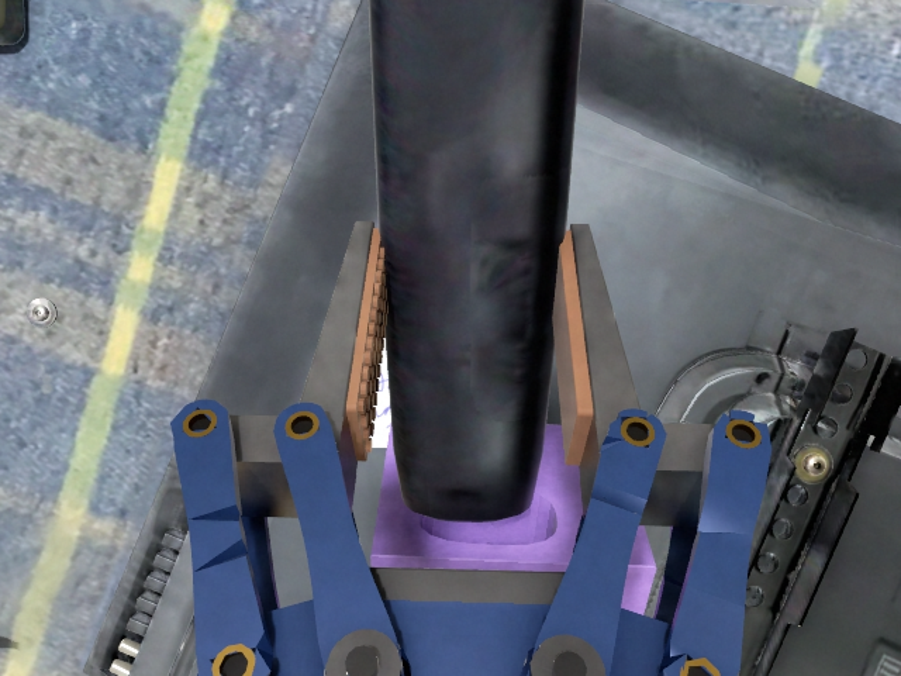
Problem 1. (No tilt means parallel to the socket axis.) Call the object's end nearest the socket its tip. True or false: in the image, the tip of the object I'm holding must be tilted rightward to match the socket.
False
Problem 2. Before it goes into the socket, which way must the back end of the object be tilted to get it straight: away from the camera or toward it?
The back end must be tilted 5° away from the camera.
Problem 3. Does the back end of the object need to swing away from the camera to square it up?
Yes
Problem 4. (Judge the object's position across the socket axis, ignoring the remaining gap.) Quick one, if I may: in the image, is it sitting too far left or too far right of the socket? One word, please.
left
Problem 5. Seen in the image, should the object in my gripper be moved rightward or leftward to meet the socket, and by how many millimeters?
Rightward, 7.0 mm
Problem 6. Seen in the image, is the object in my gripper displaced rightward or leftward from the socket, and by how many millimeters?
Leftward, 7.0 mm
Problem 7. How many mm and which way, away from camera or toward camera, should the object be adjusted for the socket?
2.2 mm away from the camera.
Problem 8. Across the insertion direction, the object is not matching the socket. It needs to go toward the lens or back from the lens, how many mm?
Back from the lens, 2.2 mm.
